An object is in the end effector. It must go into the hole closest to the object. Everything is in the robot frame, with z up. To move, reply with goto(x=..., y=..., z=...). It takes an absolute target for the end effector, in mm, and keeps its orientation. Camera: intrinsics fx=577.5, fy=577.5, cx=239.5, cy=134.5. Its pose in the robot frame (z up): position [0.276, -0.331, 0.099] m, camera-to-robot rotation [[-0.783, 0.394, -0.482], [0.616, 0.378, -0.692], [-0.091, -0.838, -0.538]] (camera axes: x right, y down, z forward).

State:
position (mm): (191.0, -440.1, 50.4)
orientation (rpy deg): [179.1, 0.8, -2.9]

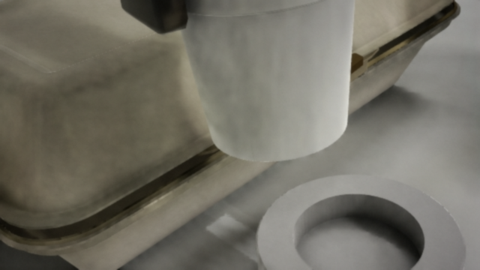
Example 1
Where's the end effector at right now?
(191.0, -440.1, 50.4)
